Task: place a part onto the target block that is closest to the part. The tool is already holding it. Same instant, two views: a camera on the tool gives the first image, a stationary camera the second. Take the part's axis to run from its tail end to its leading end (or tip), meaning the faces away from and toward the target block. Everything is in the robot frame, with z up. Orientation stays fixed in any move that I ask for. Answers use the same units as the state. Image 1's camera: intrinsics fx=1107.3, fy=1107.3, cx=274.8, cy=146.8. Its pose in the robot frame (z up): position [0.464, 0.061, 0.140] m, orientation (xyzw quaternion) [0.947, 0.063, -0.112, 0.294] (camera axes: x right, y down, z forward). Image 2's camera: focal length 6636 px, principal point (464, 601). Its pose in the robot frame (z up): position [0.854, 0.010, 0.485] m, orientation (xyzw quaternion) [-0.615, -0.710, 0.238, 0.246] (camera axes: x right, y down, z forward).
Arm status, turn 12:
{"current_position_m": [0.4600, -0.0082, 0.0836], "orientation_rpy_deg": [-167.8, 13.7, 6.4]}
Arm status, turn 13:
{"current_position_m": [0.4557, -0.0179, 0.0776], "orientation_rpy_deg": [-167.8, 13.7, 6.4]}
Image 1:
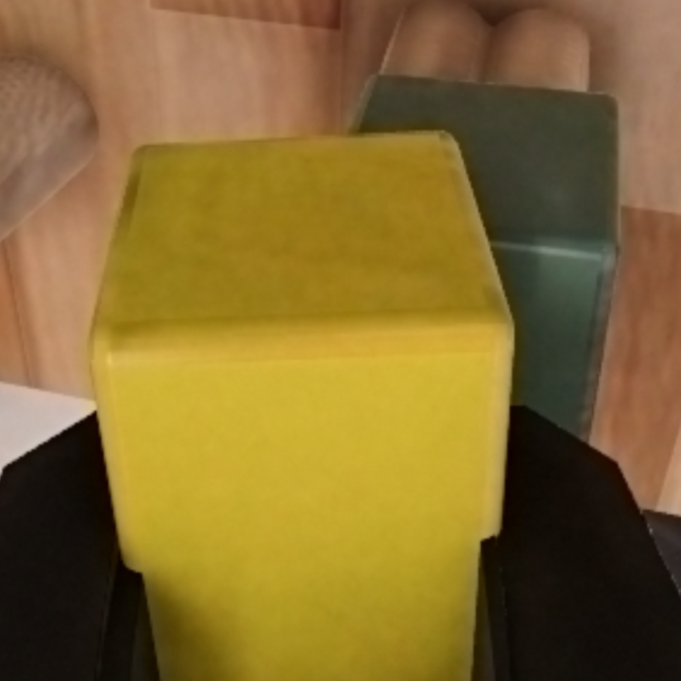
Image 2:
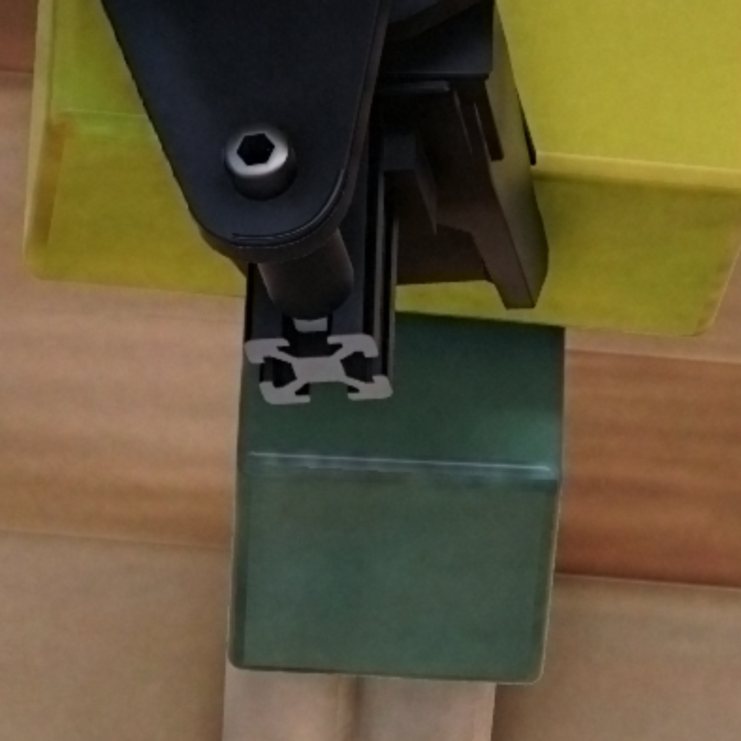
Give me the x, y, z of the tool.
[0.4557, -0.0179, 0.0776]
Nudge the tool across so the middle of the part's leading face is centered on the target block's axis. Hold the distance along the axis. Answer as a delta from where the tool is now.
[0.0138, 0.0049, 0.0000]
